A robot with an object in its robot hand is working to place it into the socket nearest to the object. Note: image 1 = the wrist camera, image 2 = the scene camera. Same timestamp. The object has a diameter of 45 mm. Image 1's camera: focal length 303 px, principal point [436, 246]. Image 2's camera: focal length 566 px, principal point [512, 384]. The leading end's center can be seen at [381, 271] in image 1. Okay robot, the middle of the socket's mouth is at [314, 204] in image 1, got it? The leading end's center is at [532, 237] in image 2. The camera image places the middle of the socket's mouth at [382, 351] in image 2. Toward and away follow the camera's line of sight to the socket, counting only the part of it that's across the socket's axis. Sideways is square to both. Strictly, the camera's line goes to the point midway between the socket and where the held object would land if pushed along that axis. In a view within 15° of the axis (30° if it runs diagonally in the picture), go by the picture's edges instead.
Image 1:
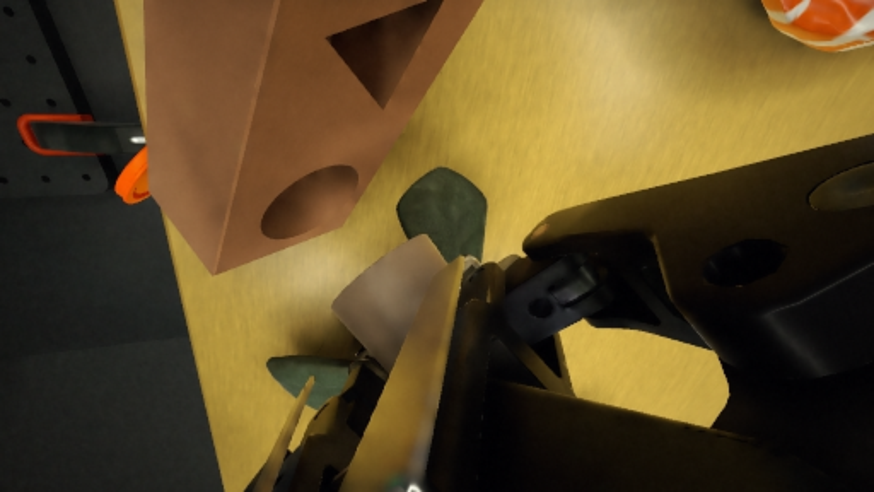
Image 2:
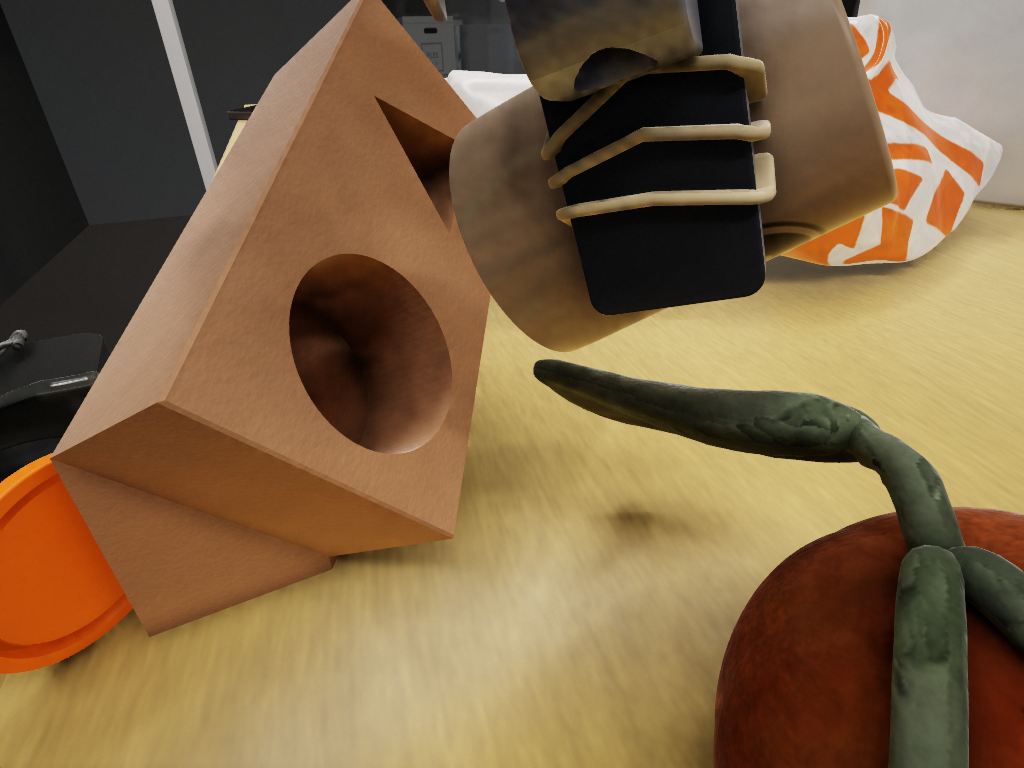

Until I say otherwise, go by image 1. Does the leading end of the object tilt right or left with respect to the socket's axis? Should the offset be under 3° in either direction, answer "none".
none

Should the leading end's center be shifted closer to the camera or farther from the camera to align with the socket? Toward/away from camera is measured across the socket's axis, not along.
farther

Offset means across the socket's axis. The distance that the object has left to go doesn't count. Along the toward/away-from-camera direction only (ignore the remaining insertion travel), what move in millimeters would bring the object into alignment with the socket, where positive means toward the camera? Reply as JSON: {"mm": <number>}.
{"mm": -9.2}
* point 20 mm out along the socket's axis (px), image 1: [343, 239]
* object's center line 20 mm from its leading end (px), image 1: [413, 312]
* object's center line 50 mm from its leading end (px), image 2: [824, 87]
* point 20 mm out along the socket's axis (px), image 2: [448, 323]
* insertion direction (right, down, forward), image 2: [-0.80, 0.26, 0.54]
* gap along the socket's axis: 42.1 mm
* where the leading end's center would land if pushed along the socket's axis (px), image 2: [381, 311]
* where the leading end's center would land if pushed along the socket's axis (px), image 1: [315, 190]
